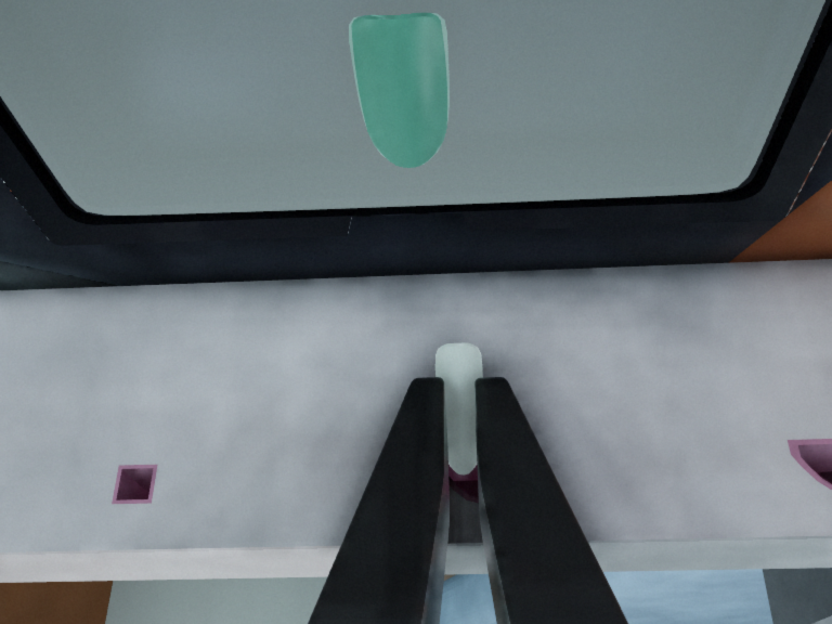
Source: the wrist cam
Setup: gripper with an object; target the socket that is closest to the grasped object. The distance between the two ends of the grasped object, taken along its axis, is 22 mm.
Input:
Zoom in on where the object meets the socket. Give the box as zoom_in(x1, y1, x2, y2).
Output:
zoom_in(290, 290, 570, 570)
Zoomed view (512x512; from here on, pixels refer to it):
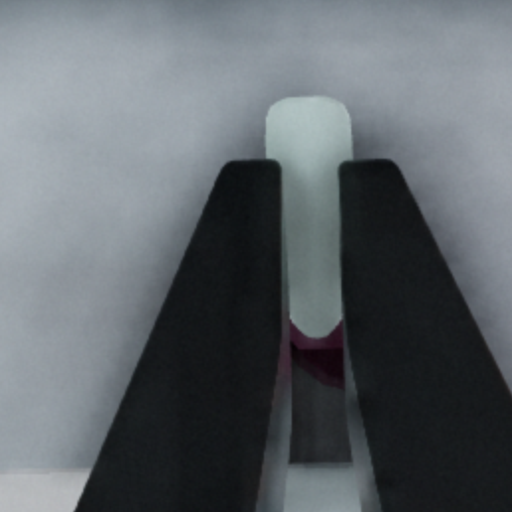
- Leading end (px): [317, 333]
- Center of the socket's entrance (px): [348, 339]
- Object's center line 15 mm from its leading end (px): [309, 178]
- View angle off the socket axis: 19°
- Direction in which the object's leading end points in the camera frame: [0.06, 0.82, 0.57]
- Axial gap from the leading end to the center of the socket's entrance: 0.1 cm
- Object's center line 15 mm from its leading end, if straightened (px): [312, 255]
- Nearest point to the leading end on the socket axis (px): [348, 334]
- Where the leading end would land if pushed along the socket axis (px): [317, 338]
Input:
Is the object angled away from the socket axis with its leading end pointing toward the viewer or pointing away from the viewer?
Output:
Toward
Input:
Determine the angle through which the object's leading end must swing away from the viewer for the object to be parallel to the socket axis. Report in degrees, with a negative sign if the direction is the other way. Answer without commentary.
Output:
+25
